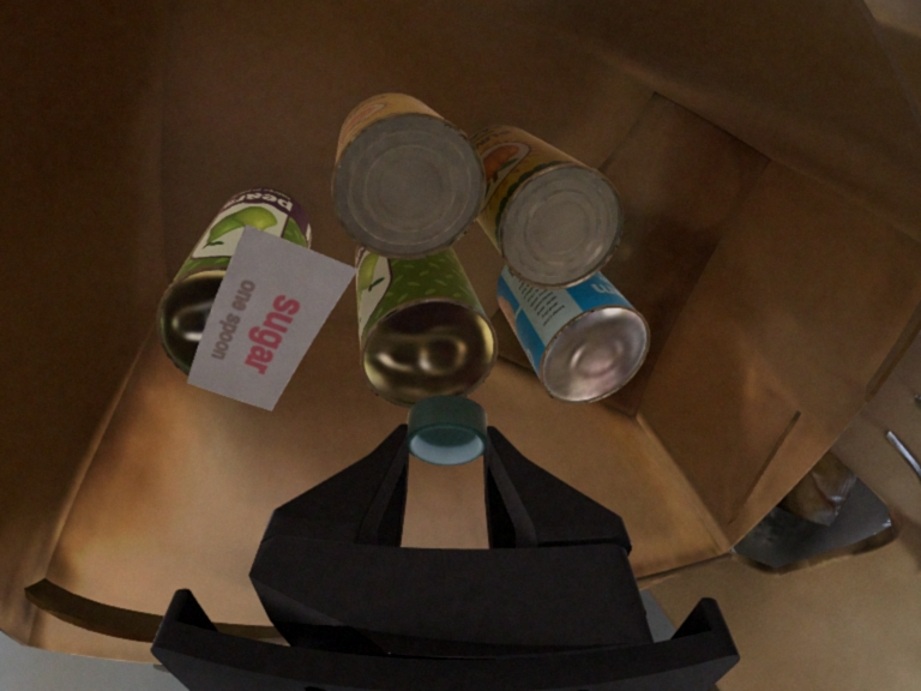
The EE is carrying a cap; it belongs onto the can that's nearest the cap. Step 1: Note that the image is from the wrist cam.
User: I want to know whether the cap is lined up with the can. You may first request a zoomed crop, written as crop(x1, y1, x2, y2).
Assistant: crop(320, 240, 550, 470)
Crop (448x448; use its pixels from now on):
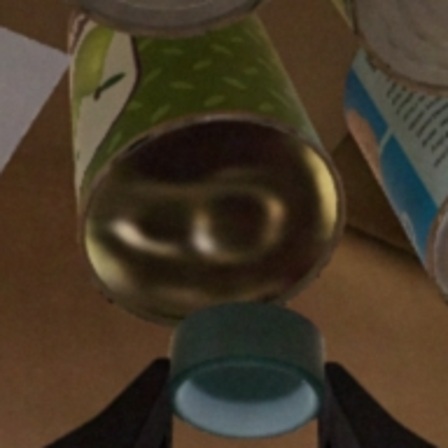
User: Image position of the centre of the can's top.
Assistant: x=213, y=227
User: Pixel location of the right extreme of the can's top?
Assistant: x=336, y=194
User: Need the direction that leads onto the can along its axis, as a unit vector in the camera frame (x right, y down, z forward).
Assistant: [-0.22, -0.59, 0.78]
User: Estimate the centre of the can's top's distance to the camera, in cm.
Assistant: 18.6 cm
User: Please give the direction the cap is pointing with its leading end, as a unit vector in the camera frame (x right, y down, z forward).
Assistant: [0.00, -0.72, 0.69]
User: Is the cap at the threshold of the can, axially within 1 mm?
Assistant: No
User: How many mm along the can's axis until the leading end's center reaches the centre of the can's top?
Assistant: 35 mm
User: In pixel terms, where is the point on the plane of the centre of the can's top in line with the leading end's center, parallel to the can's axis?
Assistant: x=214, y=228
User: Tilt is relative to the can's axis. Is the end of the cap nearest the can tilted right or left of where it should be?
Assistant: right
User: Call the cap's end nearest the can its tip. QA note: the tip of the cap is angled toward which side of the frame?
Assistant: Right
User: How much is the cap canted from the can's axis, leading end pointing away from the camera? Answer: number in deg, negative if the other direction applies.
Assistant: -7
